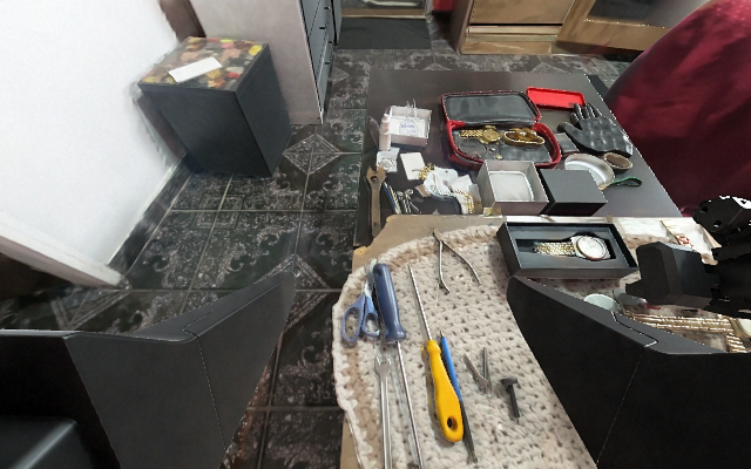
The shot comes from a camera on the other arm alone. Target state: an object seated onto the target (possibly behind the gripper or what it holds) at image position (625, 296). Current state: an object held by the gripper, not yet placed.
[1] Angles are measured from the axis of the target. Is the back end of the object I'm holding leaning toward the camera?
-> No.

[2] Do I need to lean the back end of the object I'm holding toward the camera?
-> Yes.

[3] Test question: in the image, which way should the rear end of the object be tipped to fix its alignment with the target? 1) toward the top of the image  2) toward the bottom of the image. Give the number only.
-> 2

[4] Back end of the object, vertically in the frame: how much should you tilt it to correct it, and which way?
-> 12°, down

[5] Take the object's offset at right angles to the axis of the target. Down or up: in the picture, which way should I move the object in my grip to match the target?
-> up

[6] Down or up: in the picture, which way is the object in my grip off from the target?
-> down

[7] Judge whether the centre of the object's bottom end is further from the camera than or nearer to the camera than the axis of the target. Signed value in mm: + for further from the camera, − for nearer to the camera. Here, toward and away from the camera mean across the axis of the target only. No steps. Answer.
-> 4.2

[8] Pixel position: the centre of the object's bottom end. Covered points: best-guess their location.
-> [641, 296]

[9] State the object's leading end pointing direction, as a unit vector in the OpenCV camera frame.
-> [-0.22, 0.73, 0.65]

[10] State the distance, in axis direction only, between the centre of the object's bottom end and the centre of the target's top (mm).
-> 14.8

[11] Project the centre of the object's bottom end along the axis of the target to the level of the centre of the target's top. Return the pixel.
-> [631, 300]
